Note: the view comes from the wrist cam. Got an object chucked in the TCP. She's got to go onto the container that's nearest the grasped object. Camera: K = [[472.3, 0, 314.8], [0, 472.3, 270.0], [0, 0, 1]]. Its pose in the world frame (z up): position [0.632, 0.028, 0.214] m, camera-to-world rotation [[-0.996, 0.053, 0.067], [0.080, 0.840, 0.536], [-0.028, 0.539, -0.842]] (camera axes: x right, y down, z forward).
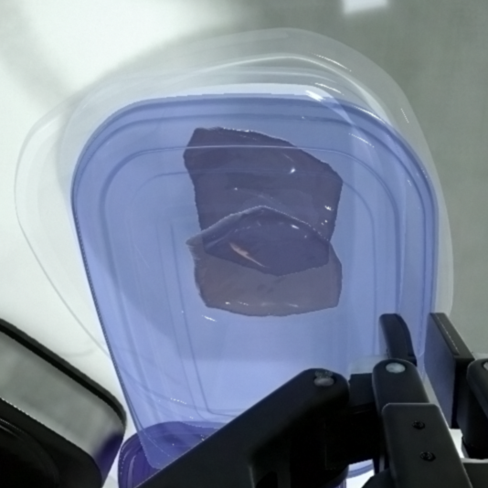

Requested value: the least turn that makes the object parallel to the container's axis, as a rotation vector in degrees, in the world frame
[-2, -3, 0]
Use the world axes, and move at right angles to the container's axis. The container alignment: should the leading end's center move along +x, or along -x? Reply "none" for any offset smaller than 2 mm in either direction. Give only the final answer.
+x
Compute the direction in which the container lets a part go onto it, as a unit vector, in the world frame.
[0.00, 0.00, -1.00]
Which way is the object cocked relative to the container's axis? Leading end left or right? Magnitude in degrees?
Right, 3.7°
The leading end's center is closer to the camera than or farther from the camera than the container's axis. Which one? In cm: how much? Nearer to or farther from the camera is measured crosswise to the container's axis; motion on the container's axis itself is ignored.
Farther, 0.7 cm
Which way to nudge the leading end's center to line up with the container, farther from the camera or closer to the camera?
Closer
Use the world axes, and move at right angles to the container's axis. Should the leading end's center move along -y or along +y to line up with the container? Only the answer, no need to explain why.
-y
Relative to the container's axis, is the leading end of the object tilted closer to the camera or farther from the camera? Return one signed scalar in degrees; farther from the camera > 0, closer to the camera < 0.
1.2
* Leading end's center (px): (261, 328)
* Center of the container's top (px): (243, 294)
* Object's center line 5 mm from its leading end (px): (258, 336)
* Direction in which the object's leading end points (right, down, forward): [0.08, -0.51, 0.86]
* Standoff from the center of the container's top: 0.8 cm
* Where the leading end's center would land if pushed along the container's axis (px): (263, 314)
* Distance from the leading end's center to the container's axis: 1.1 cm
